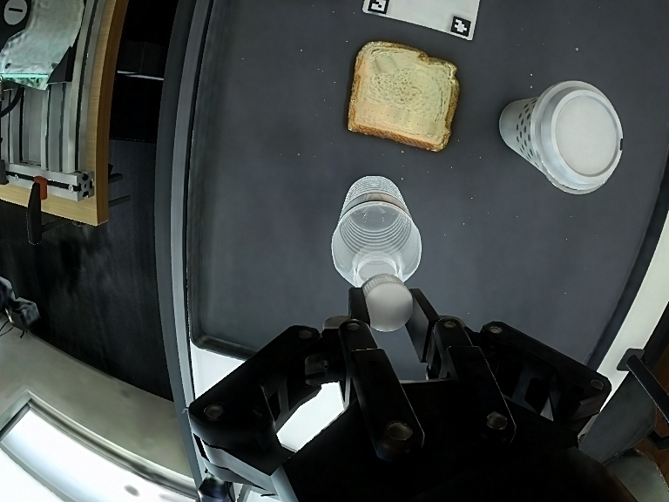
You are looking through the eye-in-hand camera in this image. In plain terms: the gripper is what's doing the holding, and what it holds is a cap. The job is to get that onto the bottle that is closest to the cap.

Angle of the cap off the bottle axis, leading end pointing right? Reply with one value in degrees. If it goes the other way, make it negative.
-10
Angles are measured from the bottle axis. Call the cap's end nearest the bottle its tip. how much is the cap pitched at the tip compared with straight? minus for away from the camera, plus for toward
-13°
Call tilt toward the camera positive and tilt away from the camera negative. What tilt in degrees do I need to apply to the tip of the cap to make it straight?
+13°
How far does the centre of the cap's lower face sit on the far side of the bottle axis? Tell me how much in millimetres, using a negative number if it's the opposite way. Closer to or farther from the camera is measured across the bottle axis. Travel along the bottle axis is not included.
8.2
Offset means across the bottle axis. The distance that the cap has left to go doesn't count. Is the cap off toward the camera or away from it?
away
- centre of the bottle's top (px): [377, 279]
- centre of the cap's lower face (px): [382, 298]
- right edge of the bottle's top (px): [397, 278]
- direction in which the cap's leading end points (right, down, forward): [-0.04, -0.14, 0.99]
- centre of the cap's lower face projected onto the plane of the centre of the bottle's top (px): [382, 292]
